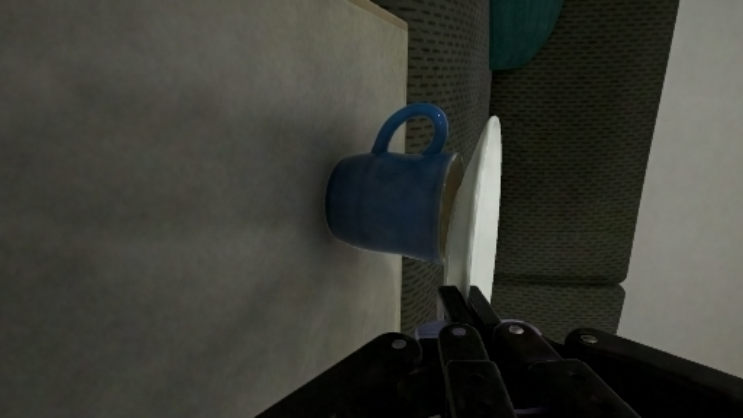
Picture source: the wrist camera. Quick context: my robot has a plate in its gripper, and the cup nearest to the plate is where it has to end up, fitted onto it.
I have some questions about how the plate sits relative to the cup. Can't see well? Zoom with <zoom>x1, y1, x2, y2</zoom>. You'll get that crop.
<zoom>170, 38, 550, 418</zoom>
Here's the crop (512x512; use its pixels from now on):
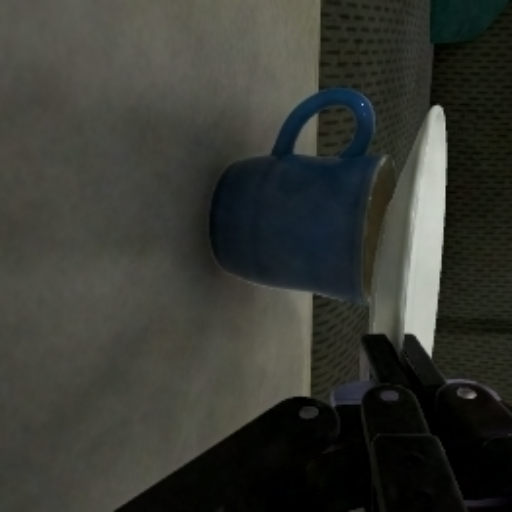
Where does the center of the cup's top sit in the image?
(382, 230)
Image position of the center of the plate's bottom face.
(386, 285)
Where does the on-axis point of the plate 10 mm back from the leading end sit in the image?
(411, 288)
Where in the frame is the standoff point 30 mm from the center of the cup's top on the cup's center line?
(458, 238)
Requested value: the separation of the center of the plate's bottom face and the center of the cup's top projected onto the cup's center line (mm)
5
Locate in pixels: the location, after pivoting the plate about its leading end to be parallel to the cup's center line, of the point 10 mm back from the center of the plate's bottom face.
(411, 288)
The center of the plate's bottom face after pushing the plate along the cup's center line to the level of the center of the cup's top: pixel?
(374, 283)
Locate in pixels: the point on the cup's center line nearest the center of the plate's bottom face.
(393, 232)
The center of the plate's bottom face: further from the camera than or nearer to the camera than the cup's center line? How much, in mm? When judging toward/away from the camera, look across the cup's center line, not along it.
Hard to tell from this view: somewhere between 11 mm nearer and 7 mm further. A closer look or another angle would help.
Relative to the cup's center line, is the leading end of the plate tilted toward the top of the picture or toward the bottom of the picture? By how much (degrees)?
1° down
